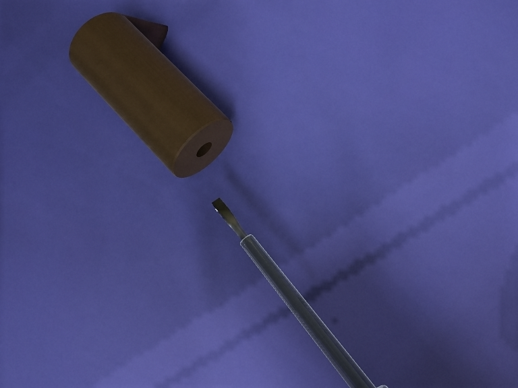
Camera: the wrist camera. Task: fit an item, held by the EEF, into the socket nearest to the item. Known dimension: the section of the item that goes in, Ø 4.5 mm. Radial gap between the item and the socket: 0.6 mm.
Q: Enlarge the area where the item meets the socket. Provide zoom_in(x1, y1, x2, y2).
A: zoom_in(140, 120, 310, 290)
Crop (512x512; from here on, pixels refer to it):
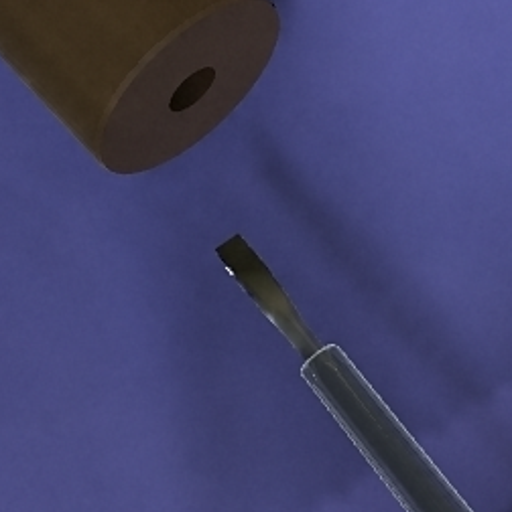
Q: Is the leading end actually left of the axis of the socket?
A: yes
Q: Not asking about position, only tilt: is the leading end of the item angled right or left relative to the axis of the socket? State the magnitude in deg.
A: right, 5 deg
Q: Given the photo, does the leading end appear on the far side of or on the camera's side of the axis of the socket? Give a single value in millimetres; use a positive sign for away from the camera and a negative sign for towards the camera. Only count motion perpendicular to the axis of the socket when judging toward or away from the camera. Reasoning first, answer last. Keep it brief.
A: Leading end at (226, 242), socket at (192, 89)
Gap along the axis ≈ 12.7 mm
Pushed straight in, it lands at (141, 152)
Its miss has a component of 10.9 px away from the camera
Scale that way ≈ 4.11 px/mm
Offset = 10.9 / 4.11 = 2.7 mm
Answer: 2.7
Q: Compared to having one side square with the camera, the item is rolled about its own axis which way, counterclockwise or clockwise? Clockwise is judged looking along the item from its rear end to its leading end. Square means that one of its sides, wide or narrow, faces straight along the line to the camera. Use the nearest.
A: clockwise
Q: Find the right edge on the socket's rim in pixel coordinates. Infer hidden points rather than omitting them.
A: (214, 69)
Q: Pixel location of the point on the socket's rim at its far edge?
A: (200, 98)
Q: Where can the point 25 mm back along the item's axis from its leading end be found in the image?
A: (388, 446)
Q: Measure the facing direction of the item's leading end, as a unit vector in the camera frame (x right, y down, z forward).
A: [-0.61, -0.74, 0.27]
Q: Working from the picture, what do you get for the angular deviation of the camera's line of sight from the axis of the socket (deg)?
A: 66 deg
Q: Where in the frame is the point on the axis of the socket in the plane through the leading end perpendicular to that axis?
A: (279, 179)
